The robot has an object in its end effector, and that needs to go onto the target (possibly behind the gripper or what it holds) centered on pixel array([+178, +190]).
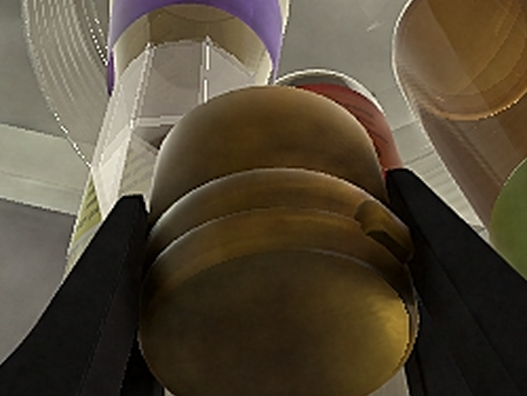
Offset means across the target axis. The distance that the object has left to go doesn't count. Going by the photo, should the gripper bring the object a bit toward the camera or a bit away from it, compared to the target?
A bit away from the camera, 4.5 mm.
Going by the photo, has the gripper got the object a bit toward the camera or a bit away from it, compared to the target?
A bit toward the camera, 4.5 mm.
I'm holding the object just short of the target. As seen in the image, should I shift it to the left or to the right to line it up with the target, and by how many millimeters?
To the left, 13.5 mm
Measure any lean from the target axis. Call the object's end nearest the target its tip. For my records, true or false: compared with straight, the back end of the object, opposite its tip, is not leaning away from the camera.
False
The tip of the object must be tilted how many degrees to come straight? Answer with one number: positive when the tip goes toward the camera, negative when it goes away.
-4°
